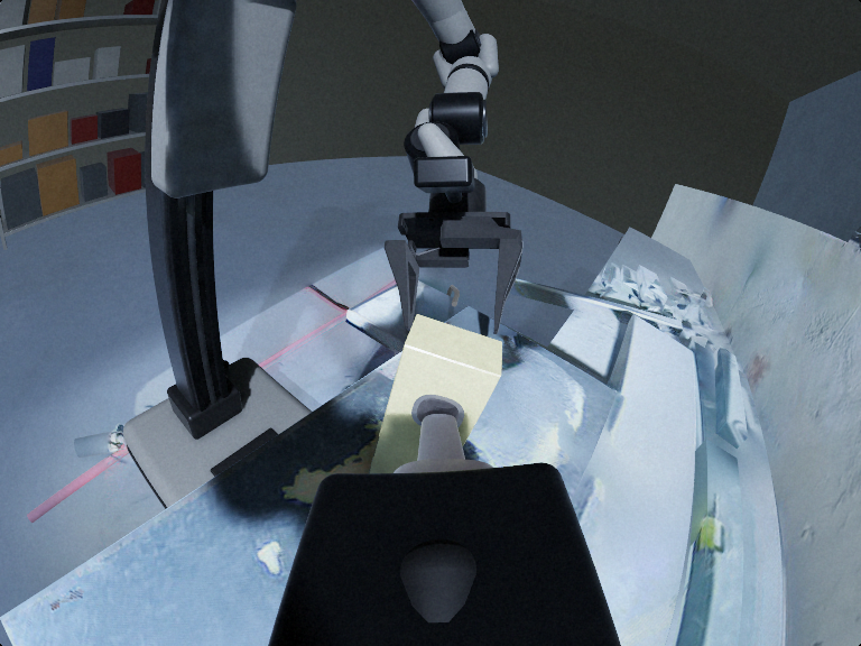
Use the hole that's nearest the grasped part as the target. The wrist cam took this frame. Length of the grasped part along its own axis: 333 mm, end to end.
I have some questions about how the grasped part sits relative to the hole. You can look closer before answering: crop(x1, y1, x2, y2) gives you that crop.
crop(400, 350, 520, 470)
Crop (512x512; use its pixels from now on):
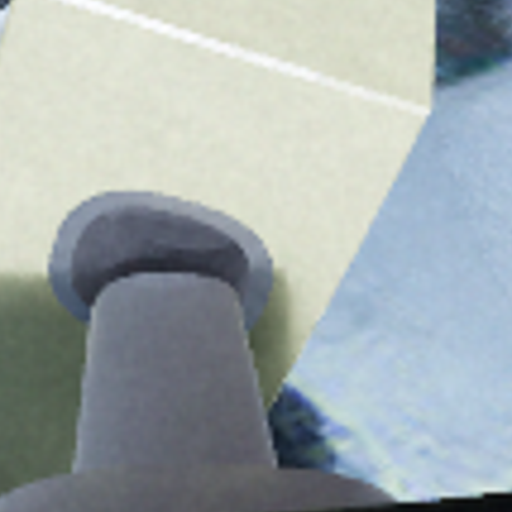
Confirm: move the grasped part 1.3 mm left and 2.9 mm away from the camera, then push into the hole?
No. Swing the grasped part's back end 13.7° left and 12.0° towards the camera, pivoting on its leading end. Then make that move, and push it straight in.
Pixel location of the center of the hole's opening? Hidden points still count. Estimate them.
[159, 275]
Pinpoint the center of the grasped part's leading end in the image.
[163, 309]
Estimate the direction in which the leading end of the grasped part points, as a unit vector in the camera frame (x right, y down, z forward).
[-0.04, -0.71, 0.71]
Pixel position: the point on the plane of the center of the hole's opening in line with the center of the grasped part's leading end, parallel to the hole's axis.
[174, 261]
